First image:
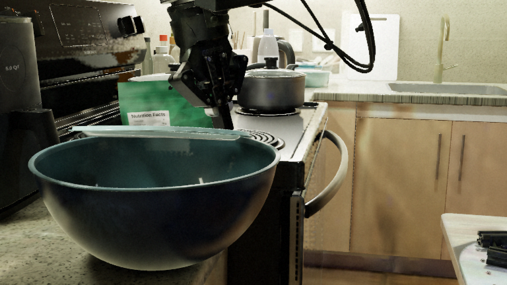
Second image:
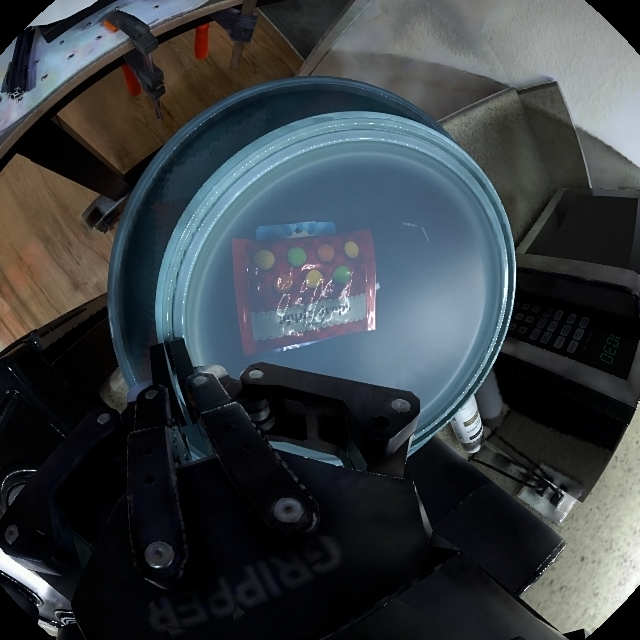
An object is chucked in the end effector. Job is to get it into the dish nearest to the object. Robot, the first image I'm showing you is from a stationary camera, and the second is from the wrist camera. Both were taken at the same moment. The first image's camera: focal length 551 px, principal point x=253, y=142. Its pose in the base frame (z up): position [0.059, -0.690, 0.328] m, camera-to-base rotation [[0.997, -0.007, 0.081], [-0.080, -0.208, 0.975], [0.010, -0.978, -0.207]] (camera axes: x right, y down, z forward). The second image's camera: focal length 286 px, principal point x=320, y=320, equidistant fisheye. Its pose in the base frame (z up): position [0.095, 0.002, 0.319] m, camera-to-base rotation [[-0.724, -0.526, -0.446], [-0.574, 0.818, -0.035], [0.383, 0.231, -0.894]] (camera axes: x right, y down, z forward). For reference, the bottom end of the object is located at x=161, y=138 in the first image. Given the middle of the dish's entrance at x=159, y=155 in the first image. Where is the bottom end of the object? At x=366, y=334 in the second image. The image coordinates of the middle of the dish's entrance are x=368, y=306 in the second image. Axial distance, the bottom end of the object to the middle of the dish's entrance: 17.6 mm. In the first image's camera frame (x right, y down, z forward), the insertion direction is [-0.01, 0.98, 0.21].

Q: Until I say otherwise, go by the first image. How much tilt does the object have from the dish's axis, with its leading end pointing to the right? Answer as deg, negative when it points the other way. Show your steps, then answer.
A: Leading end at x=161, y=138
10 mm back along its center line: x=162, y=130
If it were straight, that would be at x=161, y=130
The difference has a component of 0.5 px to the right
At about 0.81 px/mm, that's 0.5 / 0.81 = 0.6 mm
Its back end leans asin(0.6 / 10) = 3° that way, so its leading end points to the left
Answer: -3
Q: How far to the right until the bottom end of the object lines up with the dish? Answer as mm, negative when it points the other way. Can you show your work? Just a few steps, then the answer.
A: Leading end at x=161, y=138, dish at x=159, y=155
Gap along the axis ≈ 17.6 mm
Pushed straight in, it lands at x=162, y=152
Its miss has a component of 3.1 px to the right
Scale that way ≈ 0.82 px/mm
Offset = 3.1 / 0.82 = 3.8 mm
Answer: -3.8
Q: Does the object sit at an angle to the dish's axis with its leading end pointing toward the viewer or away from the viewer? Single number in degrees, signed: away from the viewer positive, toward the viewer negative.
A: -11
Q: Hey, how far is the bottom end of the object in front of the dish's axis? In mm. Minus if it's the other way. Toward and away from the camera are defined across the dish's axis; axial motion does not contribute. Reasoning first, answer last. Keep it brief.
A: The first image: leading end at x=161, y=138, dish at x=159, y=155
The second image: leading end at x=366, y=334, dish at x=368, y=306
Let g be the gap along the axis, d the offset away from the first image's camera, and s the offset to the right in the first image
s ≈ 3.8 mm
In the first image it looks 20.9 mm out along the axis: 0.97 g + 0.23 d = 20.9
In the second image it looks 15.1 mm across the axis (down is positive): 0.98 d - 0.21 s = 15.1
Solving: g = 17.7 mm, d = 16.2 mm
Answer: -16.2
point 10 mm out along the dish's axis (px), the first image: x=159, y=147
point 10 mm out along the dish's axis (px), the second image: x=377, y=310
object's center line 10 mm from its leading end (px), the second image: x=373, y=342
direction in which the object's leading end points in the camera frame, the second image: [-0.23, -0.37, 0.90]
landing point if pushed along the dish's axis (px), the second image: x=351, y=326
